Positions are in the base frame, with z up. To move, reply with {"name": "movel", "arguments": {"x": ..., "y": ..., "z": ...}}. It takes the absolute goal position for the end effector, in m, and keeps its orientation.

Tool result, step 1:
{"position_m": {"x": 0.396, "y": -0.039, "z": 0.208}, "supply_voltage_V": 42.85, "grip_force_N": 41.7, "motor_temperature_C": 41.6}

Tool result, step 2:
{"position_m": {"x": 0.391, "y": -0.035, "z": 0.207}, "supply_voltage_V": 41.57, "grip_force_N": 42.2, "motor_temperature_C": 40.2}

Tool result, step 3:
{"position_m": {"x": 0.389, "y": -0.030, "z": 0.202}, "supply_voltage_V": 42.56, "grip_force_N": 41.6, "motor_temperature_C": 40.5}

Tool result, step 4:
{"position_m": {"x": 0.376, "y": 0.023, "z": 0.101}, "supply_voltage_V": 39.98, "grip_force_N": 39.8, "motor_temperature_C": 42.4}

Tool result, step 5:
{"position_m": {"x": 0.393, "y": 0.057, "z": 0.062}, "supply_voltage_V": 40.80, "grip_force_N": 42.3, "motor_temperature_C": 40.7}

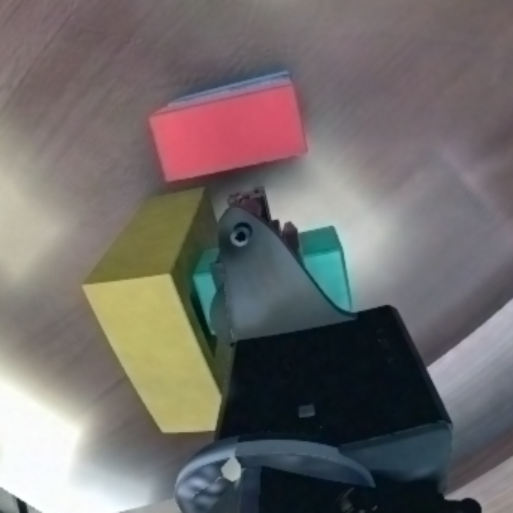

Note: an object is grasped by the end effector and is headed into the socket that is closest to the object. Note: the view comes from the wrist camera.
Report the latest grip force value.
42.3 N

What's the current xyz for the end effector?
{"x": 0.393, "y": 0.057, "z": 0.062}

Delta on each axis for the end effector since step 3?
{"x": 0.004, "y": 0.087, "z": -0.140}
